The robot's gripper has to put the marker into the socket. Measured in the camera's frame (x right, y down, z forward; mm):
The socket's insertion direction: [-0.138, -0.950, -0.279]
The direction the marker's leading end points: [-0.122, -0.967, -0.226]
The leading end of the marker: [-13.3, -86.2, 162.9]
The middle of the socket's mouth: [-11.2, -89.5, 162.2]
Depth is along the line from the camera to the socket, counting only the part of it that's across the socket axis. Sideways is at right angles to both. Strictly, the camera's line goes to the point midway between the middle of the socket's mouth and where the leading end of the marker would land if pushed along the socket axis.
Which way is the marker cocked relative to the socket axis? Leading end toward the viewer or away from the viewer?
away
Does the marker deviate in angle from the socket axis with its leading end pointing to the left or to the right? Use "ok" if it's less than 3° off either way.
ok
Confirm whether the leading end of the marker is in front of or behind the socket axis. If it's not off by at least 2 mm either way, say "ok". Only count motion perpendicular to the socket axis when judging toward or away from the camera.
ok
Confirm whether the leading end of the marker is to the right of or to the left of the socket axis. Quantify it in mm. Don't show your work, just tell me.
2.6 mm left
